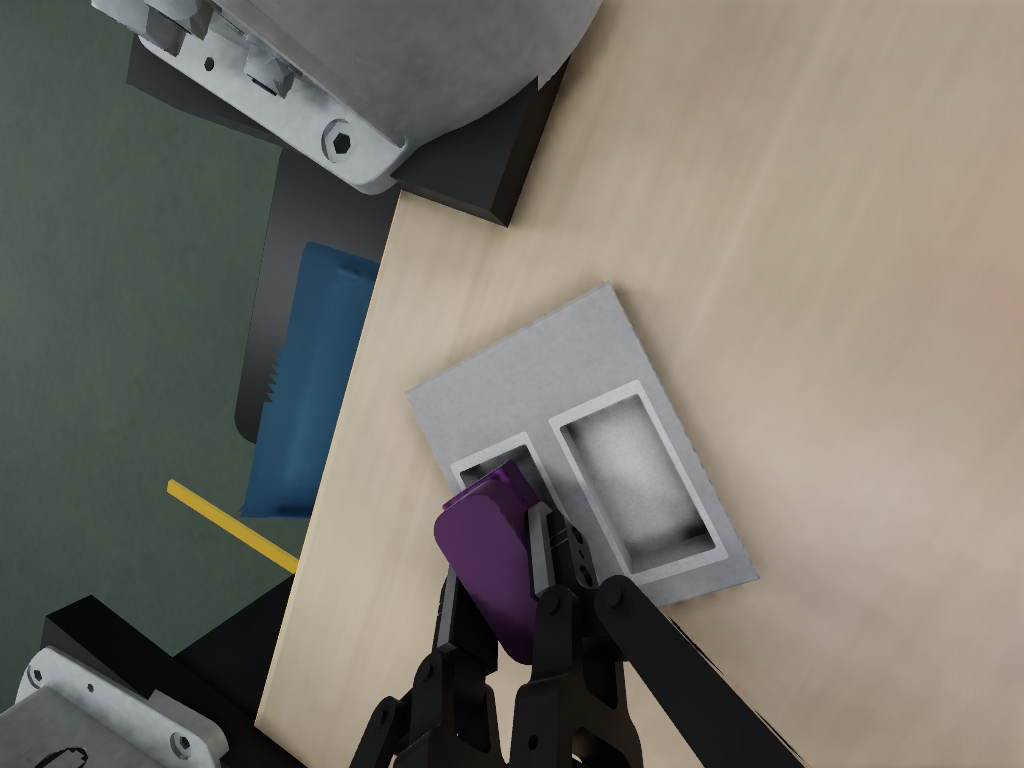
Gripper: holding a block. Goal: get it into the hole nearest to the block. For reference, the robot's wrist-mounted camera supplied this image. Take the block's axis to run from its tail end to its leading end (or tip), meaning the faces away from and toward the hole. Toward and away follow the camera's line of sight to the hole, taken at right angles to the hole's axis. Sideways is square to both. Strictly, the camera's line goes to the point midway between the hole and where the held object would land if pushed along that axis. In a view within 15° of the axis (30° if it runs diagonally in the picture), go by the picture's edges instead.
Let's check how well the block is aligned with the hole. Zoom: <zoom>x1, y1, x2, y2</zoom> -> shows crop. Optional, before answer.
<zoom>350, 360, 680, 690</zoom>
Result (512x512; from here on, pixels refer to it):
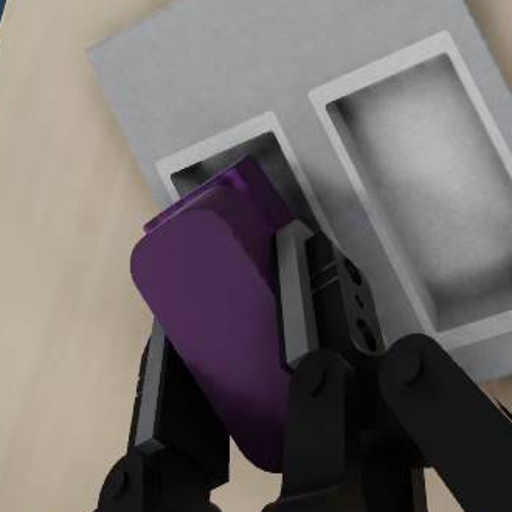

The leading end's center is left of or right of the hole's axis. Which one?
right

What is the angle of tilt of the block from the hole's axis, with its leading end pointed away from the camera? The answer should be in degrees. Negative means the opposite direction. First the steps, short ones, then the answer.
Leading end at (272, 278)
30 mm back along its center line: (237, 335)
If it were straight, that would be at (239, 340)
The difference has a component of 3.4 px towards the camera
At about 3.95 px/mm, that's 3.4 / 3.95 = 0.9 mm
Its tail end leans asin(0.9 / 30) = 2° that way, so its leading end points away from the camera
Final answer: 2

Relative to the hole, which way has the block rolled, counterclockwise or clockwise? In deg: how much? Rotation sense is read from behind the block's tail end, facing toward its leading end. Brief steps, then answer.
Across its leading end, its midline runs from (207, 180) to (339, 381)
Matched to the hole, that would run from (222, 171) to (323, 388)
So it's rolled about 10° counterclockwise
Final answer: 10° counterclockwise

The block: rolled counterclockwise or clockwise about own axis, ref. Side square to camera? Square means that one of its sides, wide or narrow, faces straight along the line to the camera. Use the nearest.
clockwise

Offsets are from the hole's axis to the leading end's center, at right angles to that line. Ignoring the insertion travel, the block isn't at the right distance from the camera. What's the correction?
Bring it closer to the camera.

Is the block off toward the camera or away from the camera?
away from the camera

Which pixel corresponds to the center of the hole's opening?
(271, 259)

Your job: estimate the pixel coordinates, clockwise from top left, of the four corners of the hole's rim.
(169, 175), (272, 128), (381, 350), (270, 385)

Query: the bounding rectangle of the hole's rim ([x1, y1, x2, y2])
[169, 128, 381, 385]

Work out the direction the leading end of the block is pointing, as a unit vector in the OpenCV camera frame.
[0.29, -0.06, 0.96]

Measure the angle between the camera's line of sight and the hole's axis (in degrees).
29

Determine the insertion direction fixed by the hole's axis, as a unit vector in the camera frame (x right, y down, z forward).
[0.28, -0.10, 0.96]

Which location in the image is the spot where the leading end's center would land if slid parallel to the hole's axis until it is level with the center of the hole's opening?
(274, 274)
